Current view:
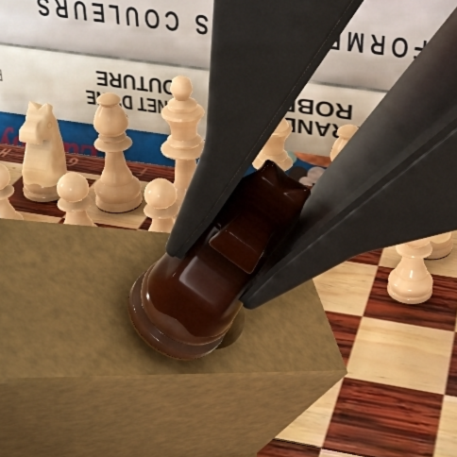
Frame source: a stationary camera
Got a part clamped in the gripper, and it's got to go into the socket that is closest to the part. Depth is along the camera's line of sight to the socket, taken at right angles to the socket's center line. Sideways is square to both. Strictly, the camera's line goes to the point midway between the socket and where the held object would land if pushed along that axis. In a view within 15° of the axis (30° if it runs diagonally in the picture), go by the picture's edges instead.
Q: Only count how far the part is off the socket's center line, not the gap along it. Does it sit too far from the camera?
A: No.
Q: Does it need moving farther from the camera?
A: Yes.
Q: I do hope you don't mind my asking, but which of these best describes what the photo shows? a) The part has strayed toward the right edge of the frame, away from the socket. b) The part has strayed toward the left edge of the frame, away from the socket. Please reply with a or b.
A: b
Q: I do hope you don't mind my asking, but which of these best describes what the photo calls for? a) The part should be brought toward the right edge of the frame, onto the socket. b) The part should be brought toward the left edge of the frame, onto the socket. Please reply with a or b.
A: a
